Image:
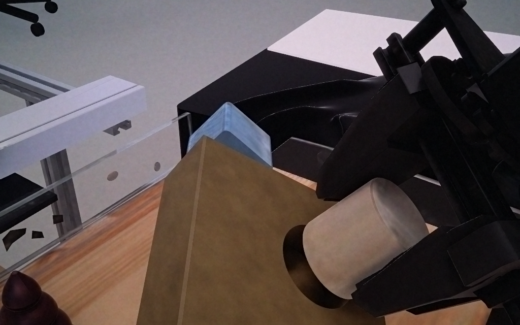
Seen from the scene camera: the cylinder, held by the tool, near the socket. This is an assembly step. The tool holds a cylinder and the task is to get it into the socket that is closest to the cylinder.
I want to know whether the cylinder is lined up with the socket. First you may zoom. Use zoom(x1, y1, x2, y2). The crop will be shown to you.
zoom(260, 115, 470, 325)
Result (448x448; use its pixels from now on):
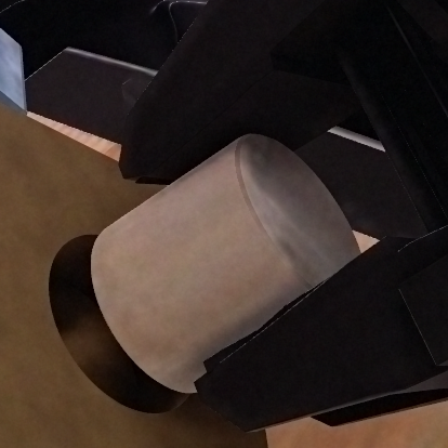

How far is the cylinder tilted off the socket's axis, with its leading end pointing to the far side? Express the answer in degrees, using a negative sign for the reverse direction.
-6.6

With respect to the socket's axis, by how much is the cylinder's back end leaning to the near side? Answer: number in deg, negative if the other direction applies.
-6.6

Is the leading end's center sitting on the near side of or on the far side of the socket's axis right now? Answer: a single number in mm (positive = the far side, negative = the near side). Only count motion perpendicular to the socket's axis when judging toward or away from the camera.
2.1

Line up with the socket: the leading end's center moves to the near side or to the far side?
Near side
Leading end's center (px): [153, 308]
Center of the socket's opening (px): [125, 320]
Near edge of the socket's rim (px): [71, 356]
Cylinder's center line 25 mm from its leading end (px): [278, 232]
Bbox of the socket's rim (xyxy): [48, 235, 197, 413]
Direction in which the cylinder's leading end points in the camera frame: [-0.66, 0.54, 0.52]
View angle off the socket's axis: 50.9°
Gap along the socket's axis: 4.3 mm
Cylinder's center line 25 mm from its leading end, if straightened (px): [267, 232]
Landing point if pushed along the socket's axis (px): [135, 320]
